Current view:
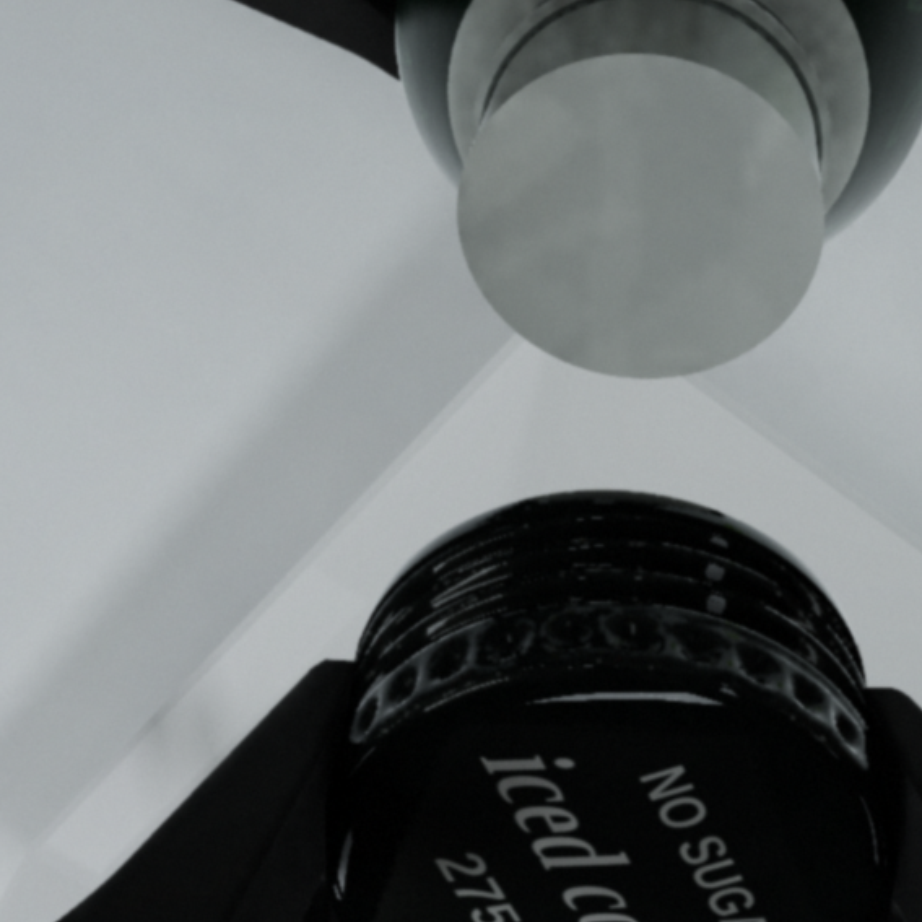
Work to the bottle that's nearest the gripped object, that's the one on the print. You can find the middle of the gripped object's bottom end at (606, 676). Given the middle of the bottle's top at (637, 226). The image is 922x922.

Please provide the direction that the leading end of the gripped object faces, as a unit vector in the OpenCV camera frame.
[0.05, -0.45, 0.89]

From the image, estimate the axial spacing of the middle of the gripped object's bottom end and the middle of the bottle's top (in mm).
33.7

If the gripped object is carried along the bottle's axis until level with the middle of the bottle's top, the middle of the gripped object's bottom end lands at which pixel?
(634, 418)

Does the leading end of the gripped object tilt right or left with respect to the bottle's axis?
Left

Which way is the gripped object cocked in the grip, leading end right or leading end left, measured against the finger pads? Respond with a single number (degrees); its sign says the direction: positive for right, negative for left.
0.6

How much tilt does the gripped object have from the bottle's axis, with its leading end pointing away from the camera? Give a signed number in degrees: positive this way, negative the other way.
1.2

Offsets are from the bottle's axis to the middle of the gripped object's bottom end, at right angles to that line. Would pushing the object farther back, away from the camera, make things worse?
Yes

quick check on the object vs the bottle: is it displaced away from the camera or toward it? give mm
away from the camera, 21.4 mm
